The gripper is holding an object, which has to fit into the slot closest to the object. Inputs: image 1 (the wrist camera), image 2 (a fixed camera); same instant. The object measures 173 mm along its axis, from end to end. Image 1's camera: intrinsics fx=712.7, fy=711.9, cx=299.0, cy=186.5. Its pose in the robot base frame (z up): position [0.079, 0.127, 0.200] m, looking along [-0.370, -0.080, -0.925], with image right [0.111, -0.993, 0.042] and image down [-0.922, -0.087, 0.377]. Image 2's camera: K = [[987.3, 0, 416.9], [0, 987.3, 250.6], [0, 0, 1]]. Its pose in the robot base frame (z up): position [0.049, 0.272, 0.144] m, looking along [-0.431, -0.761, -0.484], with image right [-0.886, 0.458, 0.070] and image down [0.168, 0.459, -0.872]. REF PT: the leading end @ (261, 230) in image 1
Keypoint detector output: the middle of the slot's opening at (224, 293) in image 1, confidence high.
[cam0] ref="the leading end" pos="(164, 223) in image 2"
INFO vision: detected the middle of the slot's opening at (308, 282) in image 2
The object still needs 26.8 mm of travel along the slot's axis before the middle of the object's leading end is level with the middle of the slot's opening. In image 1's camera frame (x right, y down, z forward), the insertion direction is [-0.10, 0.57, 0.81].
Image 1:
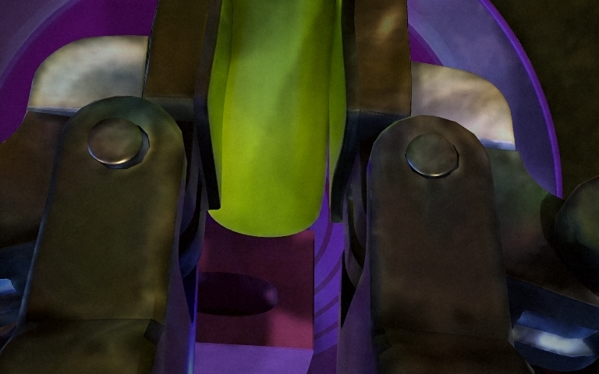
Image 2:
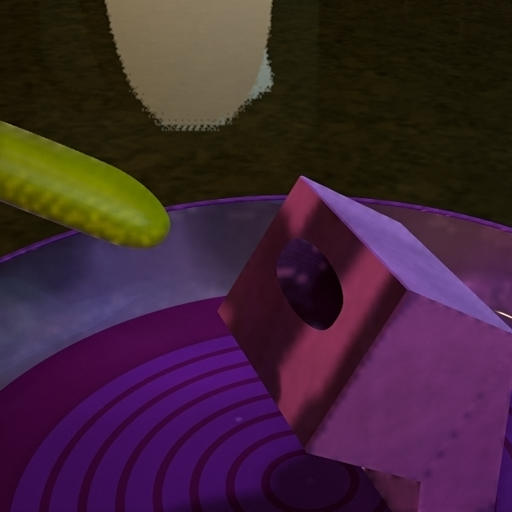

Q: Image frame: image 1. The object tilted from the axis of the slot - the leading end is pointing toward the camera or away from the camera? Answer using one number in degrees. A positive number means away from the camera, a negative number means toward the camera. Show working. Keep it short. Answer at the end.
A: If it were straight, the object would be seen about 32° from end-on
It's seen about 32° from end-on
Its back end leans 32 - 32 = 0°
Answer: 0
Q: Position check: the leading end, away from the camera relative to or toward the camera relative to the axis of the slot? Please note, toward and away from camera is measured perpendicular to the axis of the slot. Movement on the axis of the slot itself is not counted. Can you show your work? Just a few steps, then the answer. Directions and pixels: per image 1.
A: Image 1: leading end at (261, 230), slot at (224, 293)
Image 2: leading end at (164, 223), slot at (308, 282)
Let g be the gap along the axis, d the offset away from image 1's camera, and s the offset to the right in image 1
s ≈ 7.2 mm
In image 1 it looks 13.4 mm out along the axis: 0.45 g + 0.89 d - 0.04 s = 13.4
In image 2 it looks 26.4 mm out along the axis: 0.83 g + 0.17 d + 0.54 s = 26.4
Solving: g = 26.7 mm, d = 1.9 mm
Answer: Away
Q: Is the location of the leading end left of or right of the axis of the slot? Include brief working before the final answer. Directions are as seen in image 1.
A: Leading end at (261, 230), slot at (224, 293)
Gap along the axis ≈ 26.8 mm
Pushed straight in, it lands at (254, 288)
Its miss has a component of 30.0 px right
Scale that way ≈ 4.18 px/mm
Offset = 30.0 / 4.18 = 7.2 mm
Answer: Right
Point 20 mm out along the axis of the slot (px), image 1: (225, 251)
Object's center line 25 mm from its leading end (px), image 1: (268, 158)
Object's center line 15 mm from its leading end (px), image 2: (83, 191)
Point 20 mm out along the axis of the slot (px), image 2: (216, 246)
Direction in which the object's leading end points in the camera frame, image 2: [0.70, 0.32, 0.64]
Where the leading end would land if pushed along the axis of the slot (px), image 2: (288, 272)
